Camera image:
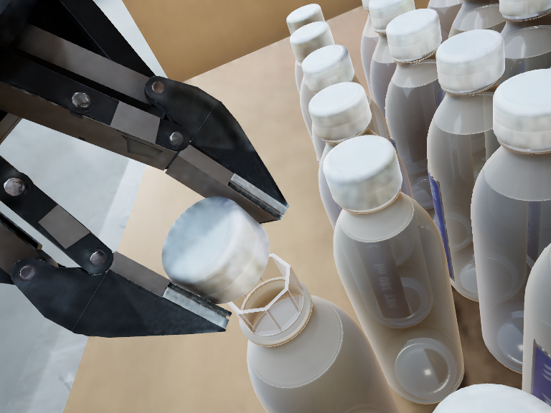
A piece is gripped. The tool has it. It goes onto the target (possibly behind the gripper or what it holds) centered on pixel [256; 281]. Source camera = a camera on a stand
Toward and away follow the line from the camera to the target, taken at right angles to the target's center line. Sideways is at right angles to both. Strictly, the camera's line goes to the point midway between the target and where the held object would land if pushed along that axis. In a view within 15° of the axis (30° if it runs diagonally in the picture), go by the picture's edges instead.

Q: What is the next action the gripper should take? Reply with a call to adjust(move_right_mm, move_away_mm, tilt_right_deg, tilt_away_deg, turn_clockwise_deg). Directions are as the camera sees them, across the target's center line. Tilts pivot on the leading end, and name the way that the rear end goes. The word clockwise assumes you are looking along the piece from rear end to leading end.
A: adjust(3.3, -3.4, 12, 6, 0)
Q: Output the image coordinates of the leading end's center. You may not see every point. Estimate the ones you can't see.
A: [230, 259]
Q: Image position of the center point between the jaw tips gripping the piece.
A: [240, 262]
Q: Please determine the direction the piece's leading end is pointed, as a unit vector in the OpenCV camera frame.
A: [0.48, 0.52, 0.71]
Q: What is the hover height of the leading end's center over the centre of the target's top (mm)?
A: 13.0 mm
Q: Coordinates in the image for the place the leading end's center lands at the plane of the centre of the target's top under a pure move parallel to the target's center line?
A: [245, 281]
